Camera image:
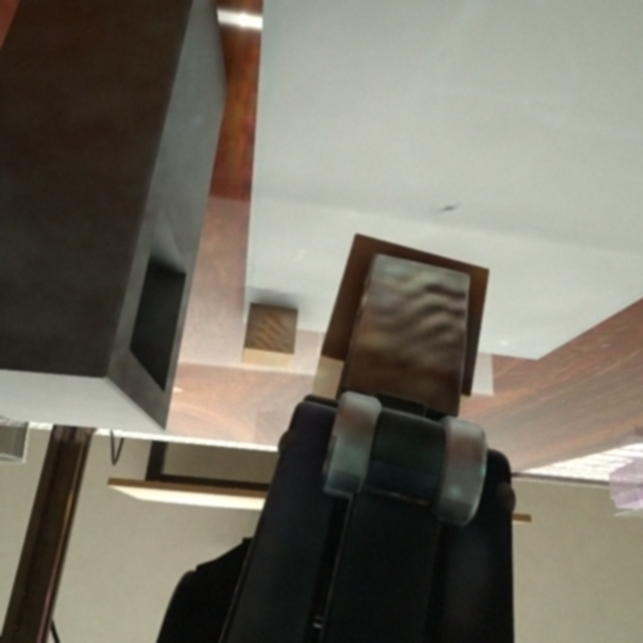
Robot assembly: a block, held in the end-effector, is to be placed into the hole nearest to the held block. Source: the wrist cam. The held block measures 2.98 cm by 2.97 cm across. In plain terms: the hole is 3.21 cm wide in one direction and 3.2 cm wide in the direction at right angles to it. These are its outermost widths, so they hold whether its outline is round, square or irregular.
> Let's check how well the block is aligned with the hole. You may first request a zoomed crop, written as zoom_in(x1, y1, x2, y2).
zoom_in(50, 100, 420, 470)
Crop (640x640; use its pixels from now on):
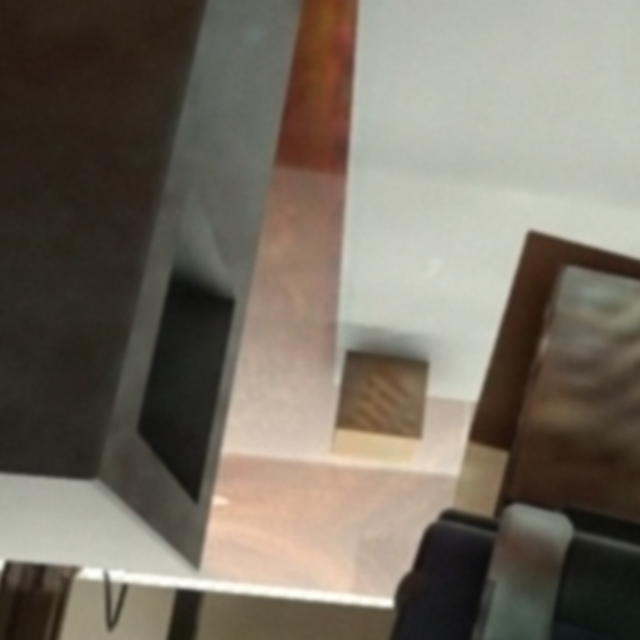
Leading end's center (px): [486, 381]
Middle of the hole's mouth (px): [194, 354]
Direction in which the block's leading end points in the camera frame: [-0.96, -0.27, 0.04]
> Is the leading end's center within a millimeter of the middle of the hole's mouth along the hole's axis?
No
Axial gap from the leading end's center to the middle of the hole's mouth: 38 mm
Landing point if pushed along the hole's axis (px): [197, 355]
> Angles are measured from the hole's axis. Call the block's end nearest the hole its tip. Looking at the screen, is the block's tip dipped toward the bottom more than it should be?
No
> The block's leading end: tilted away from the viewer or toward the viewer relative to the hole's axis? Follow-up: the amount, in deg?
4 deg away
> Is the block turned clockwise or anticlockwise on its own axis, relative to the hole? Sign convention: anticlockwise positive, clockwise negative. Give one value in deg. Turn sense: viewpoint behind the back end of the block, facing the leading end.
-4
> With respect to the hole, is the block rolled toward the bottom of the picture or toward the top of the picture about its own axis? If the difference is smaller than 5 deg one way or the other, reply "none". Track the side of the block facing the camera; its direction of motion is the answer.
none
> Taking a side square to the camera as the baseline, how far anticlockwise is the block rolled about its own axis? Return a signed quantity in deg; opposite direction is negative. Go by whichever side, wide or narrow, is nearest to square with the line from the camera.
-26
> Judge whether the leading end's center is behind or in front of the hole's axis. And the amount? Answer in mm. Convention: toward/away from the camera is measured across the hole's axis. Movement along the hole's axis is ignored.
2 mm behind
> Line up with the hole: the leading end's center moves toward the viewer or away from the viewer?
Toward
